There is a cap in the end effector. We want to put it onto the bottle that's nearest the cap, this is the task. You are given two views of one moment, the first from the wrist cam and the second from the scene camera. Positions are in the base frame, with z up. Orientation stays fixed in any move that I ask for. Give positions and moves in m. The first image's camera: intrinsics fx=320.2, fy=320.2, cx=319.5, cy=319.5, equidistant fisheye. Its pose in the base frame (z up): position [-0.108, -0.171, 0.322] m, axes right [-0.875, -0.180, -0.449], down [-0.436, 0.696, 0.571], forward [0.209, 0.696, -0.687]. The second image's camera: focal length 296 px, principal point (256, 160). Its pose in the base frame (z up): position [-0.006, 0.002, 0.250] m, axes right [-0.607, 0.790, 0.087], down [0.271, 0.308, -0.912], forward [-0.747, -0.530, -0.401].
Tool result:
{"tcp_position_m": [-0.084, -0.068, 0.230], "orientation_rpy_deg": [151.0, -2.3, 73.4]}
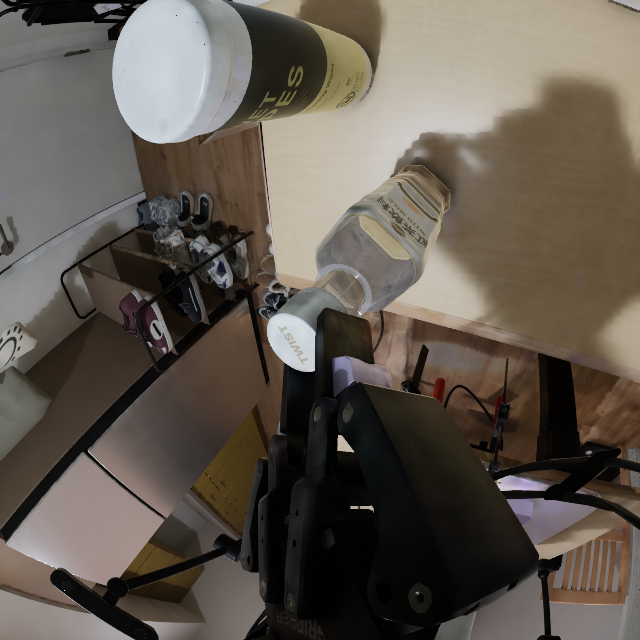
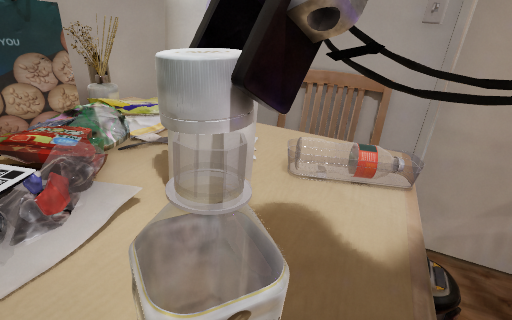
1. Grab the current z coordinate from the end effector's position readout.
0.230 m

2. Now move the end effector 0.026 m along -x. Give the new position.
[-0.110, -0.068, 0.230]

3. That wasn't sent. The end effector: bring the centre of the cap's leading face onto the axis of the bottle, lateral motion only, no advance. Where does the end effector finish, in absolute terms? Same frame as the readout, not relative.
[-0.084, -0.066, 0.230]
